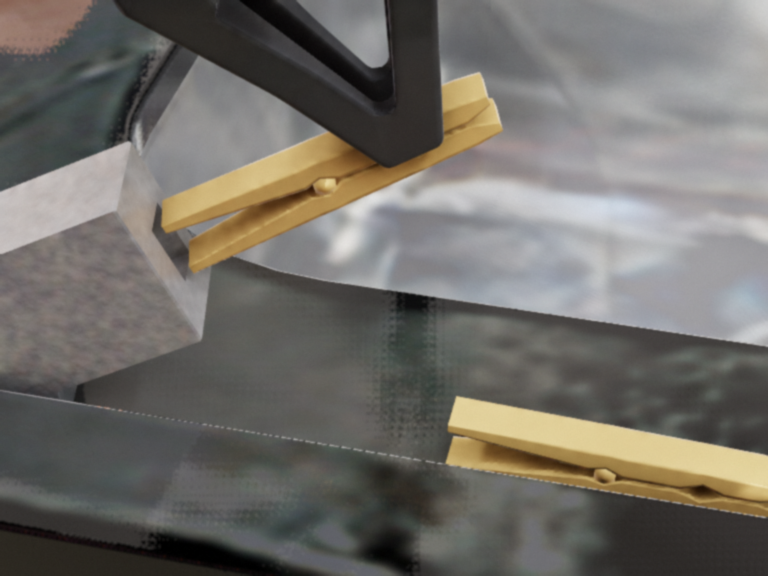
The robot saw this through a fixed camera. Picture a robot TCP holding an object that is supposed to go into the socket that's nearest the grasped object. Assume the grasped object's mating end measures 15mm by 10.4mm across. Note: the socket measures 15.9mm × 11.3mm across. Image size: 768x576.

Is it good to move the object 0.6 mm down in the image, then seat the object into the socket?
No. Swing the object's rear end 3° down in the image and 4° toward the camera, pivoting on its leading end. Then make that move, and guide it straight in.

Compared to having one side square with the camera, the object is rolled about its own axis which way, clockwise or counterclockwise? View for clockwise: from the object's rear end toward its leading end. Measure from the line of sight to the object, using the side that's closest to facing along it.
counterclockwise
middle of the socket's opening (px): (171, 242)
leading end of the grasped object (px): (178, 237)
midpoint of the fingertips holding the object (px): (413, 141)
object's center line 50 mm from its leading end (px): (375, 151)
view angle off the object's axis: 73°
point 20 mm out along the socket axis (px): (249, 213)
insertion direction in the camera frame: [-0.91, 0.32, 0.25]
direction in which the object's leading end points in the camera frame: [-0.91, 0.38, 0.19]
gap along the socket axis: 1.8 mm
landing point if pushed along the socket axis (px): (170, 239)
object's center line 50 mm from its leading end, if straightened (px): (376, 162)
